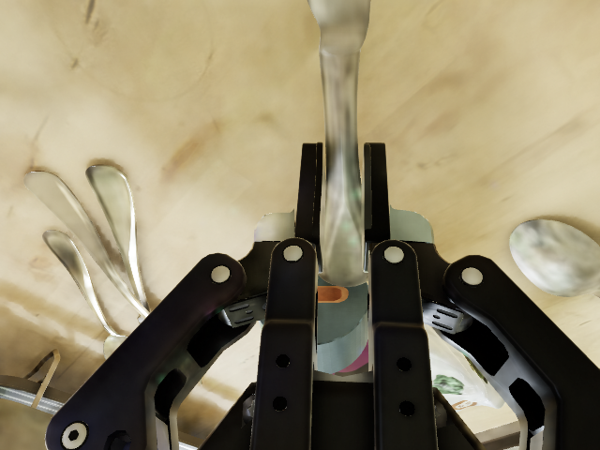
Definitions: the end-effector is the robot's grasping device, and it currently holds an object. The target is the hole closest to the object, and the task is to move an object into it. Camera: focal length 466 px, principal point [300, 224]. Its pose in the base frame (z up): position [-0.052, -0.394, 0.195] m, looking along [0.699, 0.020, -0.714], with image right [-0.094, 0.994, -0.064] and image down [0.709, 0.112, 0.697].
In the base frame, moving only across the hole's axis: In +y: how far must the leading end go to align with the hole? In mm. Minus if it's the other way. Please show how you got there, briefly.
Move right ≈ -16.8 mm, along [-0.19, 0.98, -0.08]
Move away from the camera ≈ 2.8 mm, along [0.02, -0.08, -1.00]
y: -16.8 × 0.98 + 2.8 × -0.08 = -16.7 mm
Answer: -16.7
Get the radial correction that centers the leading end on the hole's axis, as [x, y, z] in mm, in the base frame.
[3.2, -16.7, -1.4]
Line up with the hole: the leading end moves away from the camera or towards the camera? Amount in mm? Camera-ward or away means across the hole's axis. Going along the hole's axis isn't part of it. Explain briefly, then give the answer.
Leading end at [346, 284], hole at [311, 294]
Gap along the axis ≈ 8.8 mm
Pushed straight in, it lands at [347, 296]
Its miss has a component of 4.8 px towards the camera
Scale that way ≈ 1.69 px/mm
Offset = 4.8 / 1.69 = 2.8 mm
Answer: 2.8 mm away
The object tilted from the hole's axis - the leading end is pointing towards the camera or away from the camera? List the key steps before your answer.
If it were straight, the object would be seen about 39° from end-on
It's seen about 33° from end-on
Its tail end leans 39 - 33 = 6° towards the camera, so its leading end points away from the camera
Answer: Away
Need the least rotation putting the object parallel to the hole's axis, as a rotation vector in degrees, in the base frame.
[1, -6, 0]
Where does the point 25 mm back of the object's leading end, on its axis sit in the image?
[345, 252]
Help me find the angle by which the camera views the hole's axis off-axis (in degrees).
38
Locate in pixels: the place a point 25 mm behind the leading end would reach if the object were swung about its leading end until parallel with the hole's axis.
[345, 247]
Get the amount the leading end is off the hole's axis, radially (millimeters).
17.0
